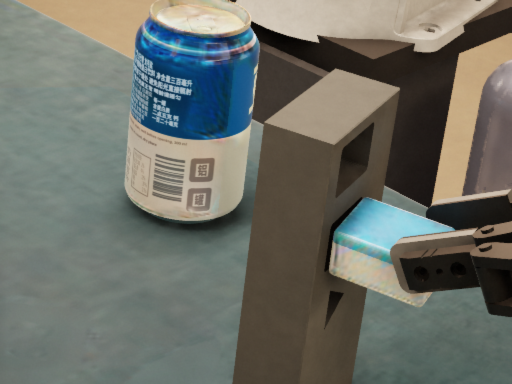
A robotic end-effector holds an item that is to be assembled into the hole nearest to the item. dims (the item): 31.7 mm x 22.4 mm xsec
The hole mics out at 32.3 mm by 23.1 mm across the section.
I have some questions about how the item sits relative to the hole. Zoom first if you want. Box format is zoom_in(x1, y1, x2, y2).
zoom_in(270, 160, 420, 310)
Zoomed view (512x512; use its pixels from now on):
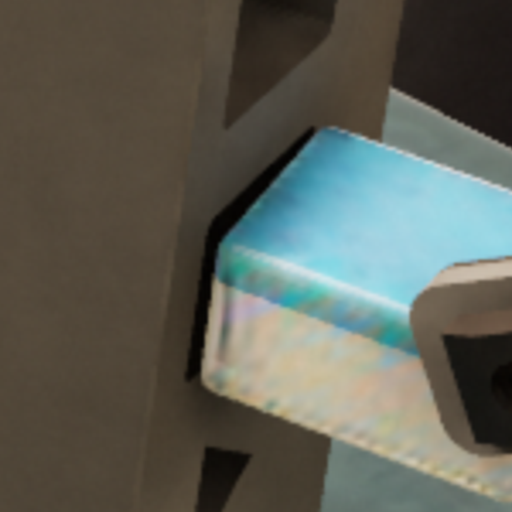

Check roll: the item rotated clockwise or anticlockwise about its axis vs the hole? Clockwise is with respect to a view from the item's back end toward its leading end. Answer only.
Anticlockwise

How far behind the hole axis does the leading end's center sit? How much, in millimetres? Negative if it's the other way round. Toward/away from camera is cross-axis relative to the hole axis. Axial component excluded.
0.0

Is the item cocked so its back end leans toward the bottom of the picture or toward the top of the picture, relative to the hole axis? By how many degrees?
1° down
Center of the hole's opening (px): (251, 252)
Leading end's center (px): (259, 252)
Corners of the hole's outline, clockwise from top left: (208, 223), (317, 120), (292, 280), (183, 387)
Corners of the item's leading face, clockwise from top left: (323, 117), (302, 262), (193, 389), (213, 241)
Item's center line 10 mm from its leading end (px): (332, 280)
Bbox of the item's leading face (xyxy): [193, 117, 323, 389]
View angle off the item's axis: 73°
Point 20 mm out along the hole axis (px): (400, 304)
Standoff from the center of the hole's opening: 0.9 mm
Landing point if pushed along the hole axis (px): (252, 250)
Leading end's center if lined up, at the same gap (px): (258, 254)
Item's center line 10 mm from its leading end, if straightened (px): (333, 278)
